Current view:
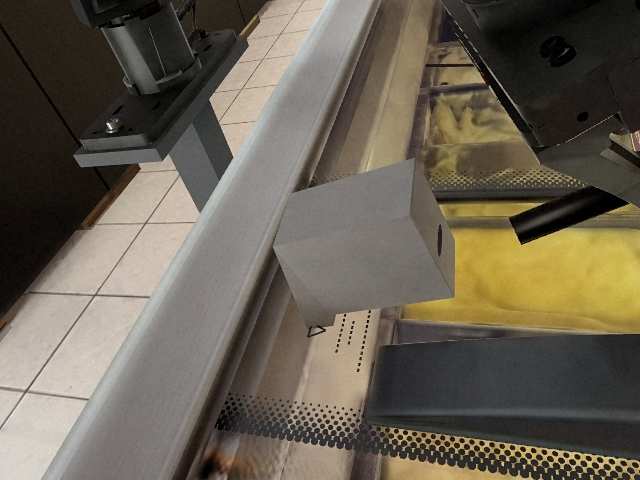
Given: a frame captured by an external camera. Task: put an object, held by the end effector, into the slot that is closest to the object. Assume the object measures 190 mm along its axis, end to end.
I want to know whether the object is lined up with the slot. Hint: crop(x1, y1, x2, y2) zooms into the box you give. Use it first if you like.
crop(380, 130, 640, 390)
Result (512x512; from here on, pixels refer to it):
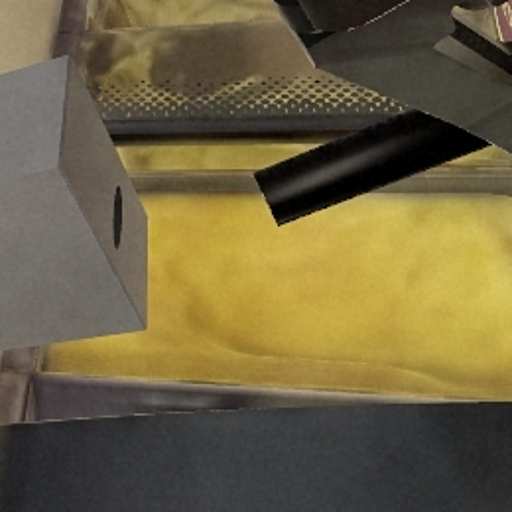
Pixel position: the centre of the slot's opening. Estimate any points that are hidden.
(117, 216)
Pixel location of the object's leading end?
(264, 199)
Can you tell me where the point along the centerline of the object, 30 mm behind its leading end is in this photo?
(421, 137)
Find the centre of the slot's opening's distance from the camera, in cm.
21.0 cm
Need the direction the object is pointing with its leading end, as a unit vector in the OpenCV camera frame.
[-0.87, 0.38, 0.32]
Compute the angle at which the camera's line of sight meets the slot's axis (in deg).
75.6 degrees
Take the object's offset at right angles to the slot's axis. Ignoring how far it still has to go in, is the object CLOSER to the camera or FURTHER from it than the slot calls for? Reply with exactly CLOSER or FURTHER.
FURTHER
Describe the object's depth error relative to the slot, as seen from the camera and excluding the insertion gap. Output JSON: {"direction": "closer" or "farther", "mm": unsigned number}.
{"direction": "farther", "mm": 2.6}
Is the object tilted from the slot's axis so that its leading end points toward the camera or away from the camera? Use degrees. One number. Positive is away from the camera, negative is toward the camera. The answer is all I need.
-8.1
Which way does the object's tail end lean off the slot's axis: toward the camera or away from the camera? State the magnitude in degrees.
away, 8.1 degrees
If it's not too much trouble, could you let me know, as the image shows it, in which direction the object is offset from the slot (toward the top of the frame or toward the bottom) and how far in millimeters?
Toward the bottom of the frame, 2.3 mm
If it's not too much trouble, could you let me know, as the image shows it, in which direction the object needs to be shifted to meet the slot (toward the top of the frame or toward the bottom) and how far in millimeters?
Toward the top of the frame, 2.3 mm
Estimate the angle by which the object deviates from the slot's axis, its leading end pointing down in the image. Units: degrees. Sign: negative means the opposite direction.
+11.0
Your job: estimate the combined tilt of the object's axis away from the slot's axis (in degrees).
13.6 degrees
